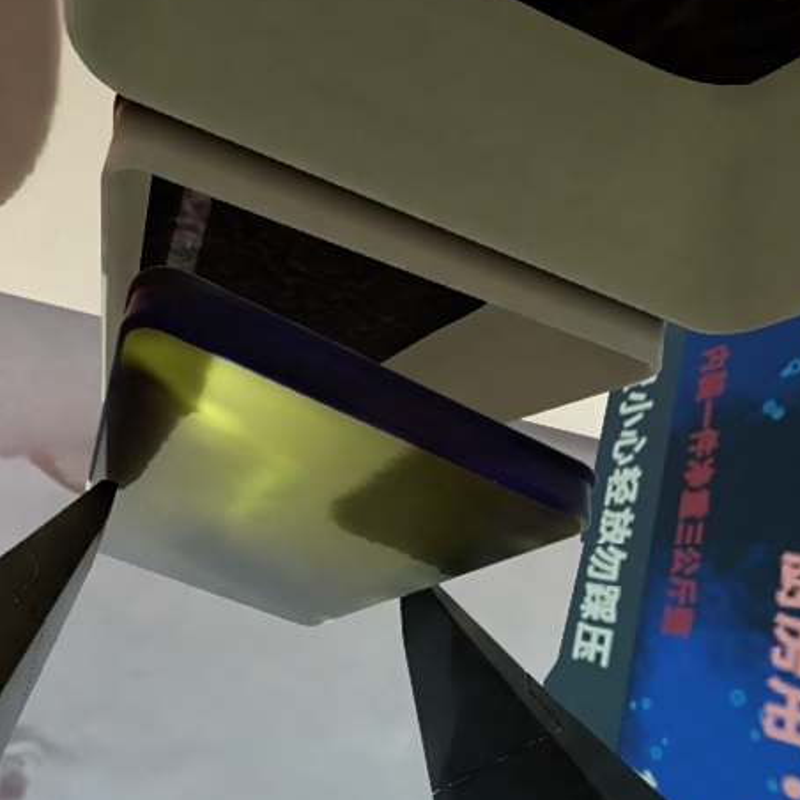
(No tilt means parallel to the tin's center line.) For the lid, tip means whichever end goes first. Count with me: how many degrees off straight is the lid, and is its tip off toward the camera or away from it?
18 degrees, away from the camera.
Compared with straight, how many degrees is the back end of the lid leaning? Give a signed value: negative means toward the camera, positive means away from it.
-18°
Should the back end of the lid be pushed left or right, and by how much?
Right, 3°
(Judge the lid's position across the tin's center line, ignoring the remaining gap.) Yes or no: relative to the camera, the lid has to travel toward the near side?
Yes
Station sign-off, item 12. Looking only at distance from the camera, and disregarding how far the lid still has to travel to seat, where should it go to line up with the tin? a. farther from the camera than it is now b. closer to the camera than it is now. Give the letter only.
b
